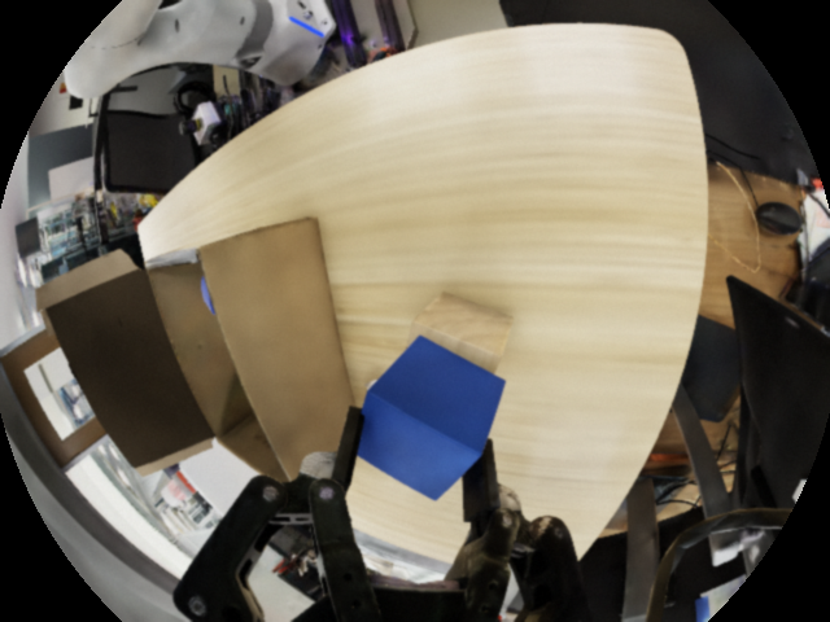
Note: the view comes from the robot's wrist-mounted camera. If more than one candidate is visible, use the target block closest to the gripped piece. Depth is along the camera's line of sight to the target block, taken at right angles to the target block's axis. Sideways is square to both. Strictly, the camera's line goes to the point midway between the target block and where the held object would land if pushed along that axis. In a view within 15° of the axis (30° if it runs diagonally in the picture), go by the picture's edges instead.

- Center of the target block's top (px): [443, 375]
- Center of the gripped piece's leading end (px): [445, 389]
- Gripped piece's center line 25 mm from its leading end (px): [428, 418]
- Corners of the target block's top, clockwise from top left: [411, 320], [502, 356], [472, 422], [397, 388]
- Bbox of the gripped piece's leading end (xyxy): [395, 333, 507, 435]
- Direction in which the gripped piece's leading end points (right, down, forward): [0.42, -0.38, 0.83]
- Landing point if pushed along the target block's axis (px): [448, 384]

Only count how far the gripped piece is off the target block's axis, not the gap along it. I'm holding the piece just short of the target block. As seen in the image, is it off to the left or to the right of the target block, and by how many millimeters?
To the right, 4.9 mm

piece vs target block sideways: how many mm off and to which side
4.9 mm, right

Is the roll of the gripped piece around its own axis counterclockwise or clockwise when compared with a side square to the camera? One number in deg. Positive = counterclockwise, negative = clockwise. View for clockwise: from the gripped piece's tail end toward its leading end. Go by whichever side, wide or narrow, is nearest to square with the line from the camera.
+1

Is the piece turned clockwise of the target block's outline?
Yes.

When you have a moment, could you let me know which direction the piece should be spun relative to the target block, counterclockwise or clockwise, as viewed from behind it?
Counterclockwise

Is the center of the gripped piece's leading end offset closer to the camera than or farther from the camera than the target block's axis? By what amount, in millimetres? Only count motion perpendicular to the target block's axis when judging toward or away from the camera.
4.6 mm farther
